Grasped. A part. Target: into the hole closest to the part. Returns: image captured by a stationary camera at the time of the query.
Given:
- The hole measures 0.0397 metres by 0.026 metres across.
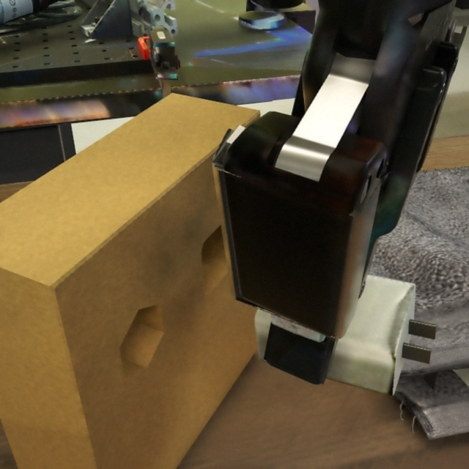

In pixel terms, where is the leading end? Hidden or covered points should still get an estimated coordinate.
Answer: (272, 308)
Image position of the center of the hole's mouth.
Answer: (228, 245)
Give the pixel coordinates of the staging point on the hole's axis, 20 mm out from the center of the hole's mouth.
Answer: (275, 259)
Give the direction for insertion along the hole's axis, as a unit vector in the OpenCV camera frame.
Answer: [-0.88, -0.26, 0.39]
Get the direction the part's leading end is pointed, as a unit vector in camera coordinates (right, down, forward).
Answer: [-0.91, -0.16, 0.39]
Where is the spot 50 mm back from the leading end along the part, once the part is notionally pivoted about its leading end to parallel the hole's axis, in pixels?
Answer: (407, 353)
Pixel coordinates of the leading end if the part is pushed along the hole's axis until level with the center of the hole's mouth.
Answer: (214, 289)
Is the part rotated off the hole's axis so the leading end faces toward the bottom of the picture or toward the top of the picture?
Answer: Down
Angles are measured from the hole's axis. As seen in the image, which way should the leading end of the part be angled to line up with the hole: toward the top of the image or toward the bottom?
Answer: top
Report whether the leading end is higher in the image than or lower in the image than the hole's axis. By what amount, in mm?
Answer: Lower, 17.7 mm
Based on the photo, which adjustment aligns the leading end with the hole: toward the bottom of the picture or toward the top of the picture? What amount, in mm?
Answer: Up, 17.7 mm
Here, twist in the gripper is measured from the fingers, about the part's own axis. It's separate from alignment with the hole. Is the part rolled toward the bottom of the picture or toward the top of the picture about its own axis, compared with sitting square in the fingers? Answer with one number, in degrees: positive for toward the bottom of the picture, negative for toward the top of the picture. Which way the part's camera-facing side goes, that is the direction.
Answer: 2
